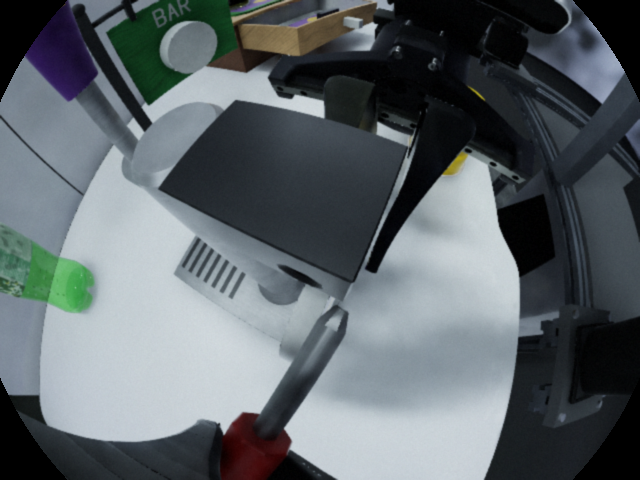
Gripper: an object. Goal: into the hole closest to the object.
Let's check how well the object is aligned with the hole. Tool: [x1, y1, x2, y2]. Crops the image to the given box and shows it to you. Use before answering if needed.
[230, 210, 500, 480]
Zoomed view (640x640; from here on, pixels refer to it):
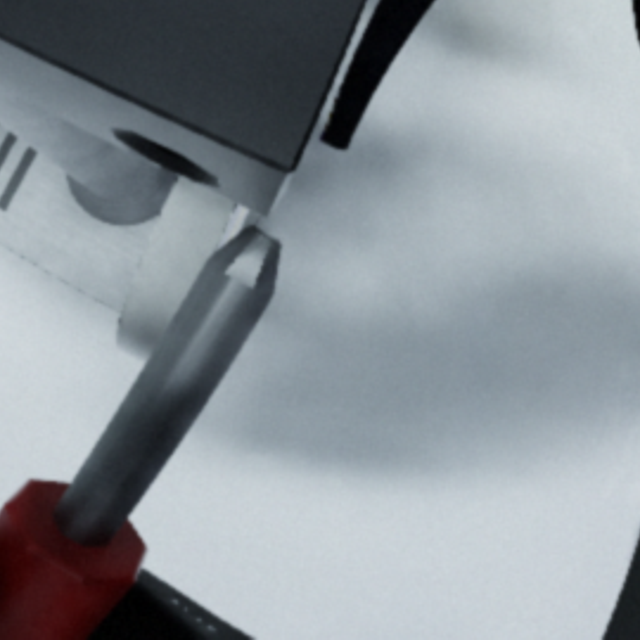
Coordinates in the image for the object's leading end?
(265, 232)
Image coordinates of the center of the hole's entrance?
(167, 154)
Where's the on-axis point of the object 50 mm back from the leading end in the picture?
(23, 605)
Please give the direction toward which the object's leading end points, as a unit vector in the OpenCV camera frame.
[0.48, -0.87, 0.11]
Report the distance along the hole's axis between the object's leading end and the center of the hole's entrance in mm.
2 mm
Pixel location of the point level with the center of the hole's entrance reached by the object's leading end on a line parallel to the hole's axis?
(274, 213)
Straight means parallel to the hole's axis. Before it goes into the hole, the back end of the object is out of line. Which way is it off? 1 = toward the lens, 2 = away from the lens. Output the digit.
2
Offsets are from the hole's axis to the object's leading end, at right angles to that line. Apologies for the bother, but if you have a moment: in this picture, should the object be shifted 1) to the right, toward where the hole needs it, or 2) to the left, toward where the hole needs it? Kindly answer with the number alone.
2
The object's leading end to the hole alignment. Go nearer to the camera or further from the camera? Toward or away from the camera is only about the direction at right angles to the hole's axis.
Nearer
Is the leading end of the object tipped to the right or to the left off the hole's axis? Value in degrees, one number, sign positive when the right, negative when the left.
+3
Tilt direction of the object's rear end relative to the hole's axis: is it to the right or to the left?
Left
